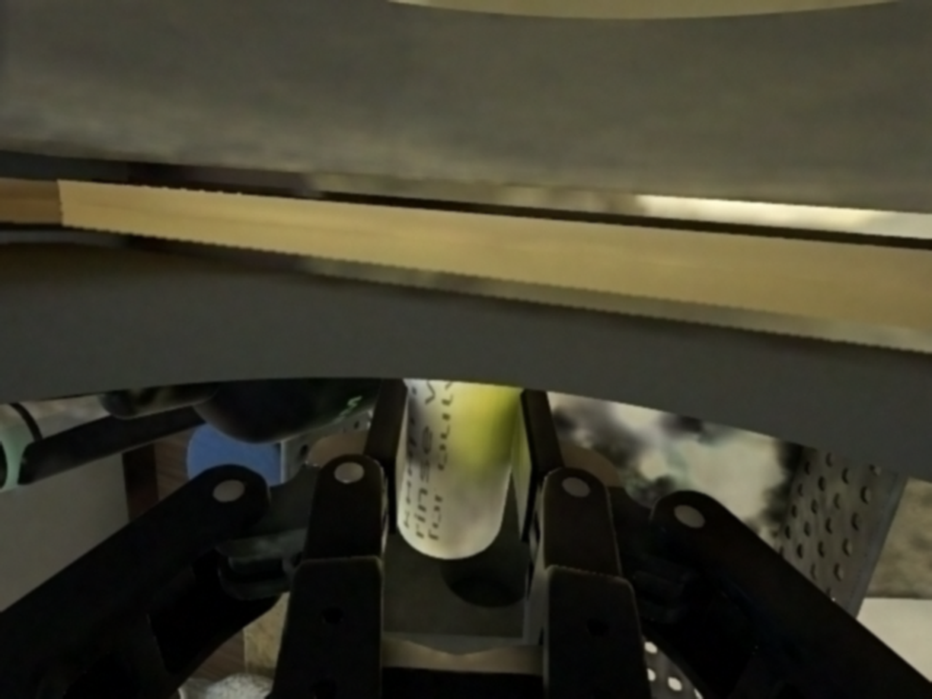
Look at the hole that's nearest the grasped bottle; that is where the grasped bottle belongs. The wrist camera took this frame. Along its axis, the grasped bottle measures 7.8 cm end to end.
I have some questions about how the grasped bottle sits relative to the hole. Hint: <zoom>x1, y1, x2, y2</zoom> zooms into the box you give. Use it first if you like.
<zoom>320, 330, 640, 650</zoom>
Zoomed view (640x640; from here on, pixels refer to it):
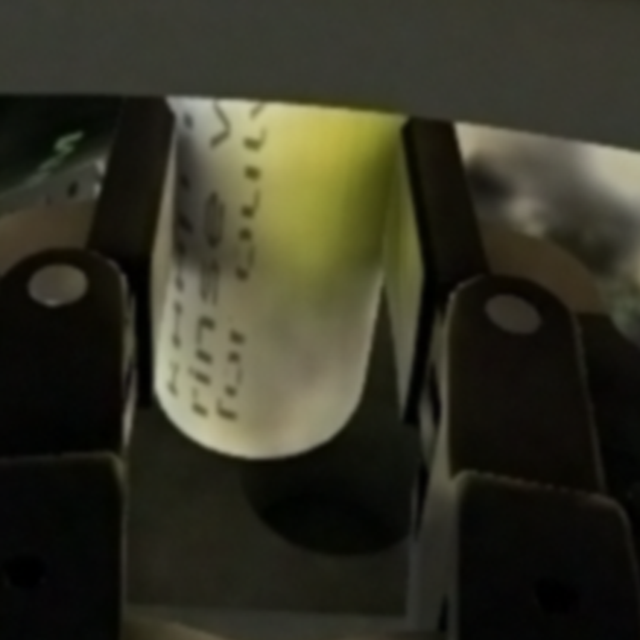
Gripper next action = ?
Swing the grasped bottle's rear end 4° toward the camera, pivoting on its leading end. Shift the grasped bottle 14.1 mm right and 3.6 mm away from the camera. Then slide it straight in.
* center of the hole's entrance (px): (337, 465)
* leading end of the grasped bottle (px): (256, 386)
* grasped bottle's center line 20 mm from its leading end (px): (265, 286)
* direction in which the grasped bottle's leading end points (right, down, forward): [-0.08, 0.87, 0.48]
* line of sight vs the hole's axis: 35°
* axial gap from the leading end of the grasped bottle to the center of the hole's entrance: 21.7 mm
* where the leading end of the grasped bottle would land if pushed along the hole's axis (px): (249, 473)
